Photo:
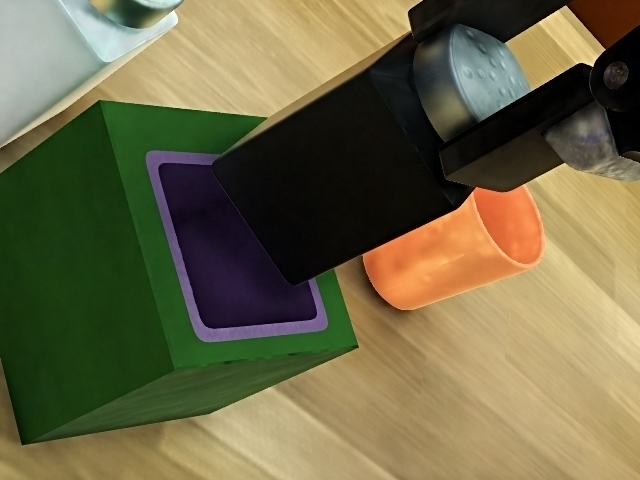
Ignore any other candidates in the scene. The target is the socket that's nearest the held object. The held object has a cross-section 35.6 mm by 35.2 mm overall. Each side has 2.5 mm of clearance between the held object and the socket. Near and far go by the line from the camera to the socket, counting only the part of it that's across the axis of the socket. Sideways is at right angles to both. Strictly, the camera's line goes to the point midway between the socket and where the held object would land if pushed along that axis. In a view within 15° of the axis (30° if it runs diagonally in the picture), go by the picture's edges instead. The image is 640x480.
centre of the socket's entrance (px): (240, 243)
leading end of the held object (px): (281, 199)
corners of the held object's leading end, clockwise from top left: (203, 167), (274, 112), (351, 227), (289, 293)
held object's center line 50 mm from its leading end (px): (439, 112)
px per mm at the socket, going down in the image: 4.2
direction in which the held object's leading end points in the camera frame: [-0.71, 0.36, 0.60]
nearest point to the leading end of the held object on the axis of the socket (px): (255, 235)
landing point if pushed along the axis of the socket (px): (267, 207)
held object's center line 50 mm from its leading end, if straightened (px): (438, 108)
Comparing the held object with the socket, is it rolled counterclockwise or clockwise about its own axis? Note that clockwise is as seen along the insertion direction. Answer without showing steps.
counterclockwise
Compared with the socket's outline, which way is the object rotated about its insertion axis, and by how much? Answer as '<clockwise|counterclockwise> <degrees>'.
counterclockwise 28.0
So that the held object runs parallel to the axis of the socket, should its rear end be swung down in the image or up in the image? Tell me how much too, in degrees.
up, 0.9°
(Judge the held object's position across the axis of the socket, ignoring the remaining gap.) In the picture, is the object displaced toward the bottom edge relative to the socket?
No
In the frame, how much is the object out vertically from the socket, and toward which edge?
4.4 mm, toward the top edge
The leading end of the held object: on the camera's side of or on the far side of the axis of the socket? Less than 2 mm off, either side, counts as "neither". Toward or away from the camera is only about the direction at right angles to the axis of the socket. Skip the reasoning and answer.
far side
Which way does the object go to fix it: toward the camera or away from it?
Toward the camera, 15.8 mm.
